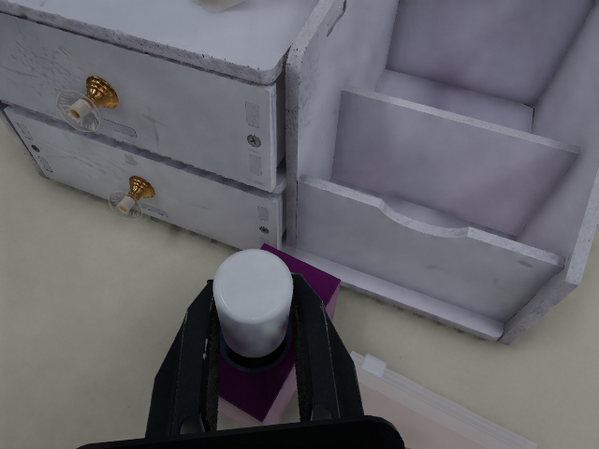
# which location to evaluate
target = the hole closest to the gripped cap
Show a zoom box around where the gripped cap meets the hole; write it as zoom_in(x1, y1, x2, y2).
zoom_in(170, 230, 350, 410)
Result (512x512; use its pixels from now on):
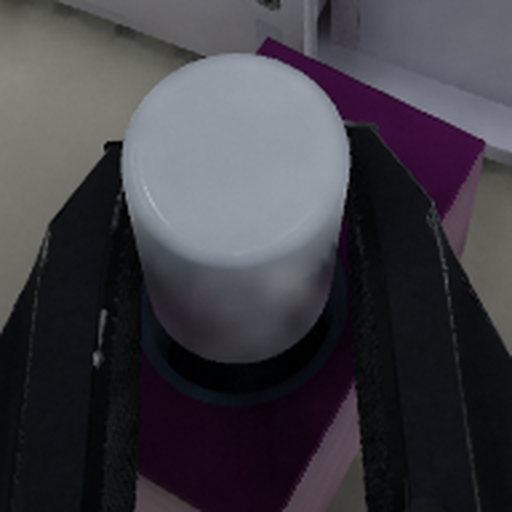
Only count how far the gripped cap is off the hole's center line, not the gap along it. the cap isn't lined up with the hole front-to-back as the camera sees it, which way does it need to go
forward, toward the camera
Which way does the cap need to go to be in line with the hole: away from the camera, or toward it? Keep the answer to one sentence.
It needs to go toward the camera.
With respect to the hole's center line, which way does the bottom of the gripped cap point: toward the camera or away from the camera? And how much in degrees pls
away, 7 deg
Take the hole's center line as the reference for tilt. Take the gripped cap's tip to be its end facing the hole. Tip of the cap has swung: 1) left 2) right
1
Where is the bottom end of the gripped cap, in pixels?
(240, 269)
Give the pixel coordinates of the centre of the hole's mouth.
(241, 298)
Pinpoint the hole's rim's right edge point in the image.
(333, 280)
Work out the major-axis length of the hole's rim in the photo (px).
191 px
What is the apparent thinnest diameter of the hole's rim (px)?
178 px
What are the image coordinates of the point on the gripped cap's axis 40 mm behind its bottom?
(236, 158)
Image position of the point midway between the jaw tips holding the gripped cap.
(238, 142)
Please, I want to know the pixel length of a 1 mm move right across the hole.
7.5
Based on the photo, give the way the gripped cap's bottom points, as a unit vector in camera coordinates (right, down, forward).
[-0.08, 0.49, 0.87]
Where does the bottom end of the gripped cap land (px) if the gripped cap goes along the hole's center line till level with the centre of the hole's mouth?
(243, 291)
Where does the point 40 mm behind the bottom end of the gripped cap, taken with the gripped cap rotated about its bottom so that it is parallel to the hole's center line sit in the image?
(214, 117)
